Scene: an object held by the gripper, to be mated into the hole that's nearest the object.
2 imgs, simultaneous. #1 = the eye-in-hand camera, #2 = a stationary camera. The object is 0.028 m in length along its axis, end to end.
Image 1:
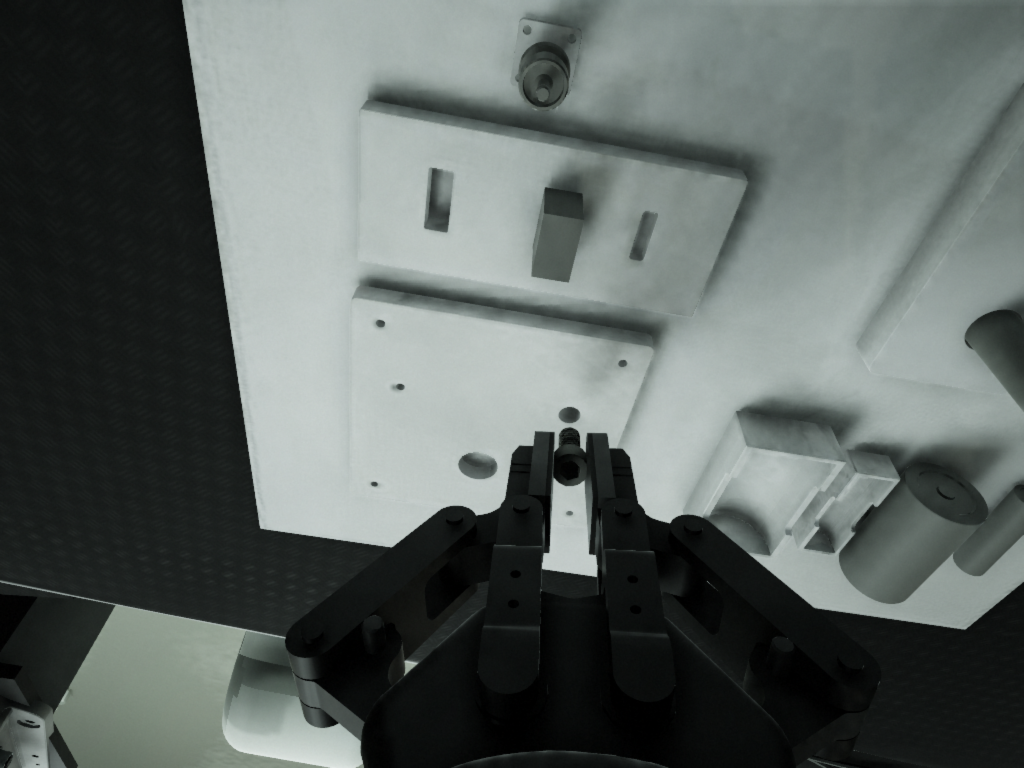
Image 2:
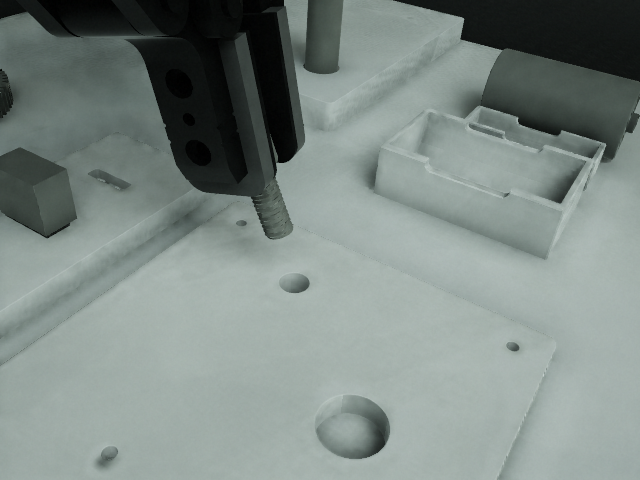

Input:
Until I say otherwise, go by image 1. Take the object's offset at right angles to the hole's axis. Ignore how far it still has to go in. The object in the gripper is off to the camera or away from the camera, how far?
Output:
To the camera, 4.8 mm.
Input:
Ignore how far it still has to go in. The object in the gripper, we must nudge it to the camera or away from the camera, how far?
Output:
Away from the camera, 4.8 mm.
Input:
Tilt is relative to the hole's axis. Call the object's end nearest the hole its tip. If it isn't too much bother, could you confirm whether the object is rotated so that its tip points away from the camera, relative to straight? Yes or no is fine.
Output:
Yes
